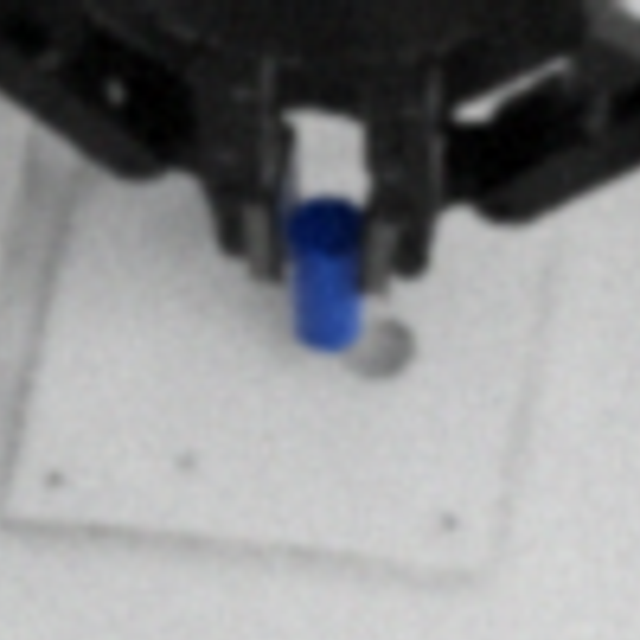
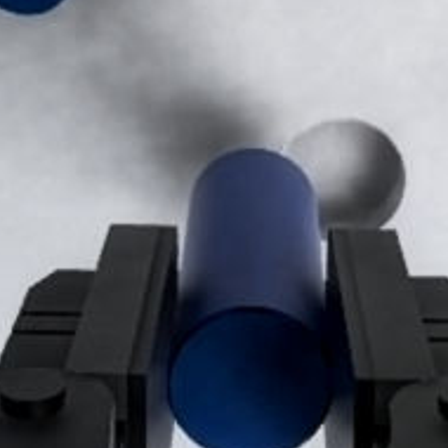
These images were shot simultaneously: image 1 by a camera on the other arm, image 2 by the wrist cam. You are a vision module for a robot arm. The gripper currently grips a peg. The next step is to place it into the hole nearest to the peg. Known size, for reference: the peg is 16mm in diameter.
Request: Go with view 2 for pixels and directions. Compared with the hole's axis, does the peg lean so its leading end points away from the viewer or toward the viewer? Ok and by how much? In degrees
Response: 0°

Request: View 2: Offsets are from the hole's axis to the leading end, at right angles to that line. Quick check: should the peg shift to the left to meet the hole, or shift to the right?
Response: It should shift to the right.
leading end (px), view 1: x=327, y=323
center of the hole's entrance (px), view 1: x=376, y=346
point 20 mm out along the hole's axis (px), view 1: x=377, y=309
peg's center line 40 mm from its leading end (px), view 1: x=327, y=244
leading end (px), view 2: x=253, y=207
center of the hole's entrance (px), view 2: x=339, y=180
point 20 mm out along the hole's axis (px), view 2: x=345, y=236
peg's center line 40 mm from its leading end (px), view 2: x=250, y=345
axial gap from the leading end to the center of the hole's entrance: 10 mm
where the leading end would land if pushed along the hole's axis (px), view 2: x=254, y=181
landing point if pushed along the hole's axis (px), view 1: x=327, y=341

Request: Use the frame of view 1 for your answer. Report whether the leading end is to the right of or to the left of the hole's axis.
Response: left

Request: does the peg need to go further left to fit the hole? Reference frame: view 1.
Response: no
